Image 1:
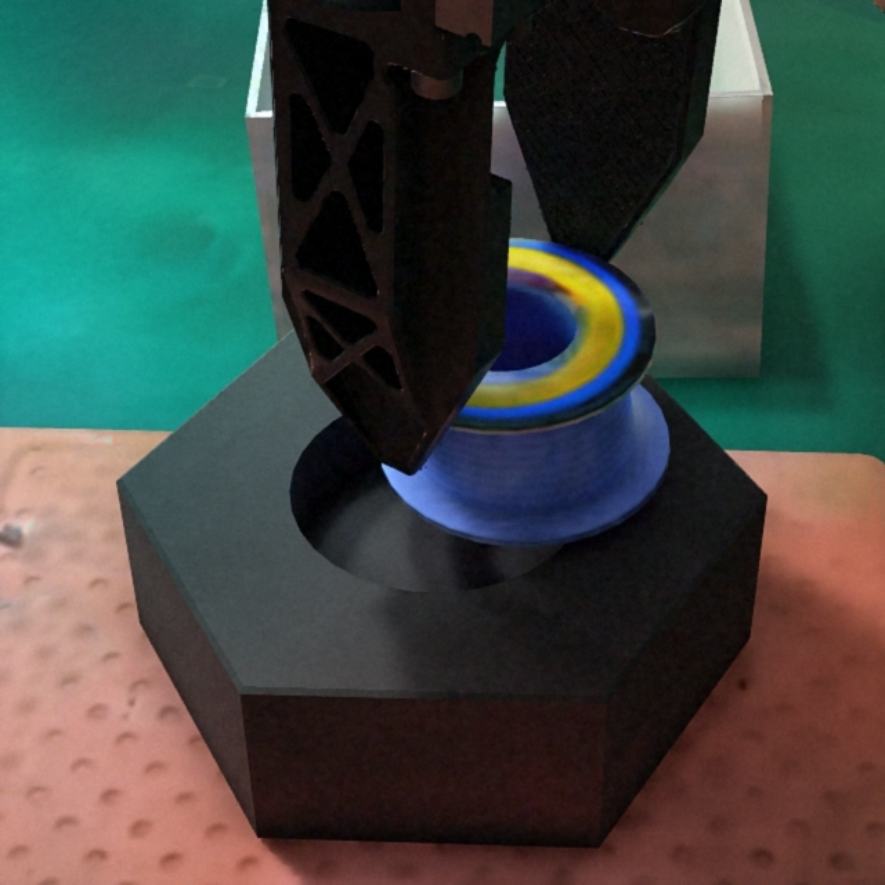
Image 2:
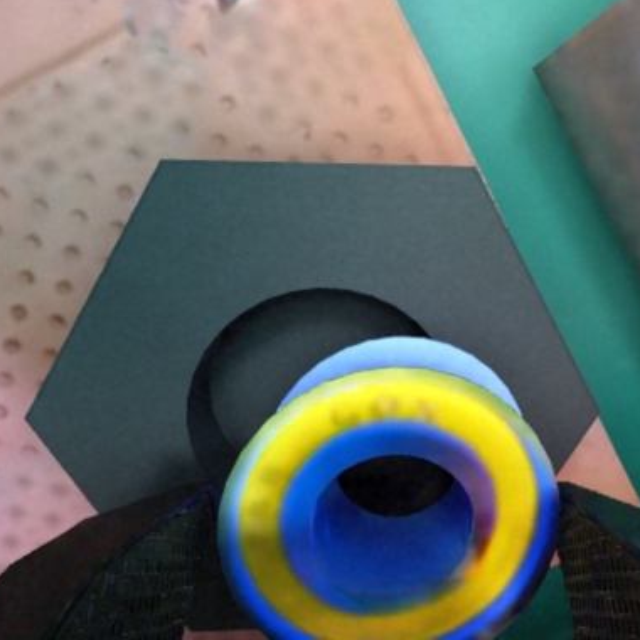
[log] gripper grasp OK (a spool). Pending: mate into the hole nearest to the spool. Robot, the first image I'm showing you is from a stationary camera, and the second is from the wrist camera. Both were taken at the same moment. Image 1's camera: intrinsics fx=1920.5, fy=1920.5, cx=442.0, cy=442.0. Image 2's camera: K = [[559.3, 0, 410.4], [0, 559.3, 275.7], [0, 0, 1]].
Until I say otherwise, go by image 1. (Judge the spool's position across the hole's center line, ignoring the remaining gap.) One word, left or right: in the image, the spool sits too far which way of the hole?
right
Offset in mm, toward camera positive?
-6.6 mm
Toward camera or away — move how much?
6.6 mm toward the camera.
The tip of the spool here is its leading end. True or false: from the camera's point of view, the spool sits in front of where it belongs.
False
